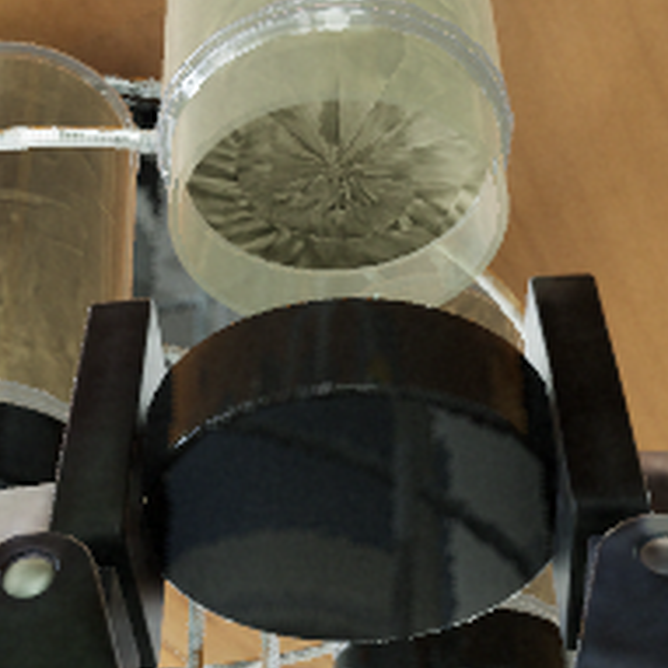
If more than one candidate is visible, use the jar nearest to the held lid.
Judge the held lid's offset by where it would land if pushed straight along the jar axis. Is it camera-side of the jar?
No.

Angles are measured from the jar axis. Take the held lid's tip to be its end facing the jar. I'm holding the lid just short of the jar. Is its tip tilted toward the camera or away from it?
Away from the camera.
